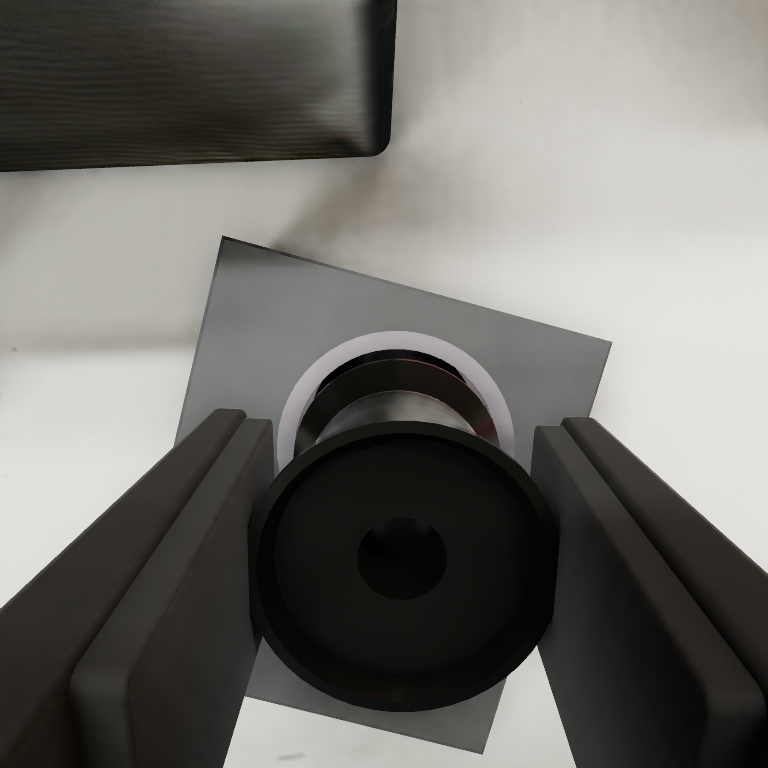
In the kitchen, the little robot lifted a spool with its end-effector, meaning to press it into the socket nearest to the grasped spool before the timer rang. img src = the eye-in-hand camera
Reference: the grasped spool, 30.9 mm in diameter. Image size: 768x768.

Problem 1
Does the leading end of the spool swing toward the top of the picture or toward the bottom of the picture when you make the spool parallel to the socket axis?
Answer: Down
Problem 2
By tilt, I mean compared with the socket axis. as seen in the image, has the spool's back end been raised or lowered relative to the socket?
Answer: it's been lowered.
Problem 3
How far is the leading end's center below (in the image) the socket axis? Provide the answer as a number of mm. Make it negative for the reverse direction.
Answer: 1
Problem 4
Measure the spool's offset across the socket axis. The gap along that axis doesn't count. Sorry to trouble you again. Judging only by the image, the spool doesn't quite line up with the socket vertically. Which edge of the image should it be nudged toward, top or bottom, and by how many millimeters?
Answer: Top, 1 mm
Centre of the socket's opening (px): x=396, y=450
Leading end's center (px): x=396, y=459
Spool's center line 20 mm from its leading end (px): x=399, y=514
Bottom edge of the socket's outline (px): x=395, y=547
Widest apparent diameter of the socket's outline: 203 px
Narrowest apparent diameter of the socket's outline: 197 px
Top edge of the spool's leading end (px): x=397, y=358
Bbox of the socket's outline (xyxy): [294, 349, 497, 547]
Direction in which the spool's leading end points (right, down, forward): [0.00, -0.21, 0.98]
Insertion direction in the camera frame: [0.00, -0.12, 0.99]
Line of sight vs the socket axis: 13°
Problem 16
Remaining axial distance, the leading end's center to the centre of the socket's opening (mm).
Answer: Unclear when looking along the axis: roughly 0 to 8 mm. A side view would settle it.
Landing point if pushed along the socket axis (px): x=396, y=454
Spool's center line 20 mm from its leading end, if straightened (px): x=400, y=500
